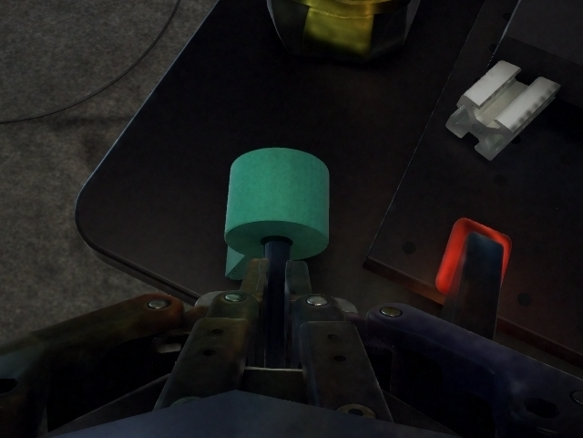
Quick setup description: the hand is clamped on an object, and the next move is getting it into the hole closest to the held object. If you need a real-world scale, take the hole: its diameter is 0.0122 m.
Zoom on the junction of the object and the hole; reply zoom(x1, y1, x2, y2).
zoom(210, 200, 350, 340)
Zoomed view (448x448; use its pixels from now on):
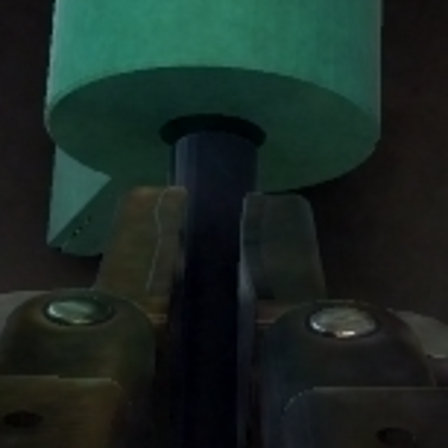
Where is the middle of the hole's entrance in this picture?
(212, 135)
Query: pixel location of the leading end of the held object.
(214, 151)
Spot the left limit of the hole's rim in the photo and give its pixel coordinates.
(158, 132)
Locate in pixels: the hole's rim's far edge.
(211, 155)
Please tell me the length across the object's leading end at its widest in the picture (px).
89 px
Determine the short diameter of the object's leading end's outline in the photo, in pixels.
42 px
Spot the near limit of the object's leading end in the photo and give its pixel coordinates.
(215, 129)
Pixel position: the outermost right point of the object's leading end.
(259, 152)
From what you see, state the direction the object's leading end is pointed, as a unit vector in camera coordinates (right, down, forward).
[0.02, -0.85, 0.52]
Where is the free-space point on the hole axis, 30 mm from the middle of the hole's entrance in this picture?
(199, 394)
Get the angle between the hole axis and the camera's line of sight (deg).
67°
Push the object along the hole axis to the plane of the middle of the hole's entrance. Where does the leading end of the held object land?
(215, 128)
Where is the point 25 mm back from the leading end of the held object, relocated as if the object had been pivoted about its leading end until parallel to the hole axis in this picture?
(203, 368)
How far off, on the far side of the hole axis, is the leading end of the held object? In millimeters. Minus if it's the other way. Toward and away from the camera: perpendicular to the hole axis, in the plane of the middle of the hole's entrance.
-2.1
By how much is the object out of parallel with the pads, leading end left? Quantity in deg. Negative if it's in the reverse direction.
0
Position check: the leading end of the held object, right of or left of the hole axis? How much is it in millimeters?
Right, 0.3 mm
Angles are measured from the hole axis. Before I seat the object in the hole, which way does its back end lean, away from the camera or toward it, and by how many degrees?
Toward the camera, by 6 degrees.
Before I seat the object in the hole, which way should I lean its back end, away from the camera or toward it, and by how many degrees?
Away from the camera, by 6 degrees.
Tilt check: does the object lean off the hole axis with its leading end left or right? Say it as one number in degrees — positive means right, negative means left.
-1
